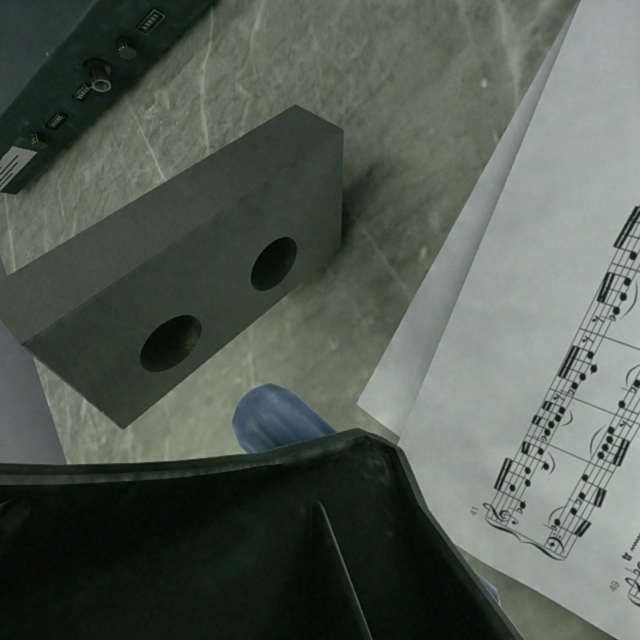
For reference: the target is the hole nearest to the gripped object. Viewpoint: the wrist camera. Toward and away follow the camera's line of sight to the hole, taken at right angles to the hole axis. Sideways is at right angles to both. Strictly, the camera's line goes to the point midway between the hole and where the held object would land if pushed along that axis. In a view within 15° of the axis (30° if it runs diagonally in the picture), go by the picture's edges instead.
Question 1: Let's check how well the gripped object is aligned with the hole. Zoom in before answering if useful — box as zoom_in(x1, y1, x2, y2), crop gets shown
zoom_in(100, 280, 320, 500)
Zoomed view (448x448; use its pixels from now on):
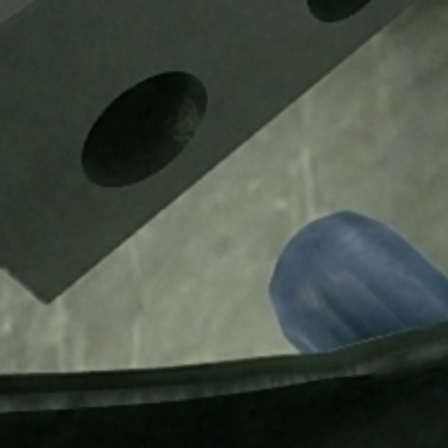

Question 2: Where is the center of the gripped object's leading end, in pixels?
(303, 246)

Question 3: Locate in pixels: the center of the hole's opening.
(147, 130)

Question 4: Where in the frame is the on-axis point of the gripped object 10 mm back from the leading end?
(352, 293)

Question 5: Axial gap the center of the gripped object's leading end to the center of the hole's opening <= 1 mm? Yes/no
no

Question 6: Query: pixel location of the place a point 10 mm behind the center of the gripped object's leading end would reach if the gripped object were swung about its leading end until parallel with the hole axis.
(351, 293)

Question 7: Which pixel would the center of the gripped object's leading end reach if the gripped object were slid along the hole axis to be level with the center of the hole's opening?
(159, 107)

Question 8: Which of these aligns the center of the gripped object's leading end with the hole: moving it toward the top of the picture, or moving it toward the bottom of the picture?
down
